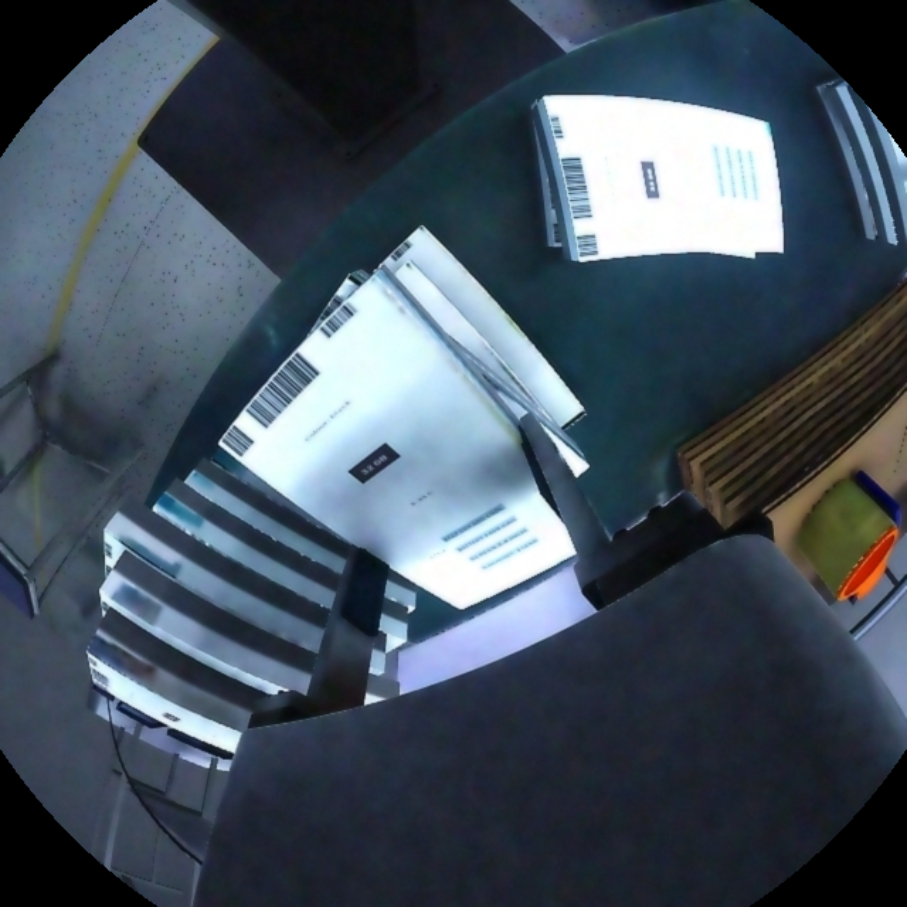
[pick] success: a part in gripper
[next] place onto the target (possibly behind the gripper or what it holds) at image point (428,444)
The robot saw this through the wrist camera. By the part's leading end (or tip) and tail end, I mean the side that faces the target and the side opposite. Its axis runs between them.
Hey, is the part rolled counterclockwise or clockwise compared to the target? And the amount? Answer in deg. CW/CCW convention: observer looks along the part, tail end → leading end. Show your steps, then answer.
Across its leading end, its midline runs from [363, 510] to [511, 410]
Matched to the target, that would run from [377, 518] to [498, 397]
So it's rolled about 11° clockwise
So: clockwise, 11°

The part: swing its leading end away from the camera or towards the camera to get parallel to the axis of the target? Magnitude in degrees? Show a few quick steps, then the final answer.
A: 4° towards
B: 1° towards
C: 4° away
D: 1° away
If it were straight, the part would be seen about 34° from end-on
It's seen about 38° from end-on
Its tail end leans 38 - 34 = 4° away from the camera, so its leading end points towards the camera
So: C

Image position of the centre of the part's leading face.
[430, 465]

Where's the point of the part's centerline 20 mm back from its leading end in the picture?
[430, 495]

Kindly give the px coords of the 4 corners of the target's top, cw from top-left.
[349, 271], [590, 466], [482, 557], [256, 422]

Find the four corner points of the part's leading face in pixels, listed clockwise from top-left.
[384, 263], [586, 506], [458, 576], [240, 411]

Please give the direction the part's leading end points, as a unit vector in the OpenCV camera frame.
[-0.06, -0.59, 0.80]

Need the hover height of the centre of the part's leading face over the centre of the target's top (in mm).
18.1 mm

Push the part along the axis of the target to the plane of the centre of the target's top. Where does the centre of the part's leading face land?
[430, 444]

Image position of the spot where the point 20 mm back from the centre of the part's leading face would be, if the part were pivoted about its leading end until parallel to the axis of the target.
[430, 492]
